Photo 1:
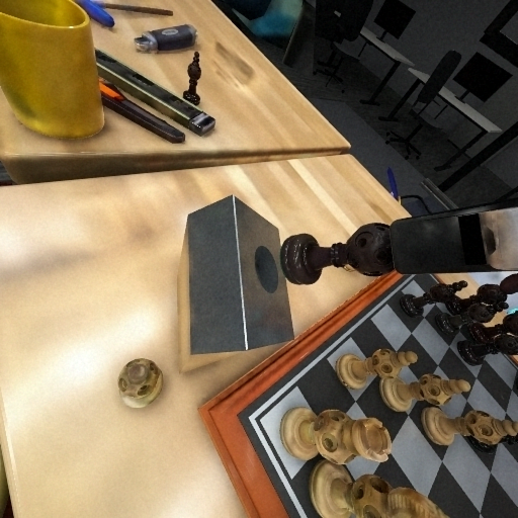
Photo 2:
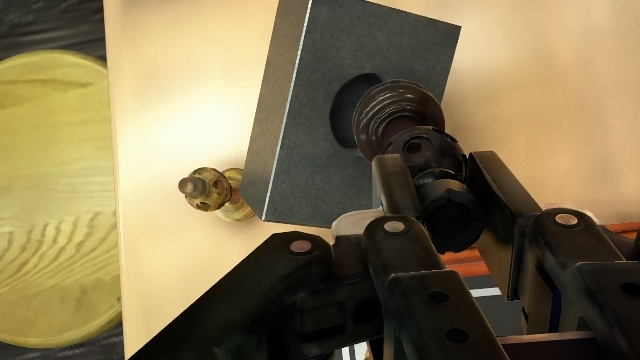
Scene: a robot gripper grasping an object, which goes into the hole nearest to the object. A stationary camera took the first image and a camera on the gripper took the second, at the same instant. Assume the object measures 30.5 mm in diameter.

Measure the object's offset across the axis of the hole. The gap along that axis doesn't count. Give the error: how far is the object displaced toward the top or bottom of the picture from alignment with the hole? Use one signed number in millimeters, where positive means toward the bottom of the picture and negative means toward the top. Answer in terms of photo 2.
-1.8 mm

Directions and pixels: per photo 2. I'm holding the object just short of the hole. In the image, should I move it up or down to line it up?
down

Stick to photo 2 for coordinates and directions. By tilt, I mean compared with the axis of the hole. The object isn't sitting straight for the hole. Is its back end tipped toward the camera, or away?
Toward

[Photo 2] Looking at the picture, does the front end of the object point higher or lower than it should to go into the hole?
higher

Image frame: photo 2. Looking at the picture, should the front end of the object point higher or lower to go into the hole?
lower

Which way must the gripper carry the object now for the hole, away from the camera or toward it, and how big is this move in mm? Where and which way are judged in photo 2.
Toward the camera, 0.9 mm.

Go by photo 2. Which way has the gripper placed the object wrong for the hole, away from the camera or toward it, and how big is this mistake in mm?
Away from the camera, 0.9 mm.
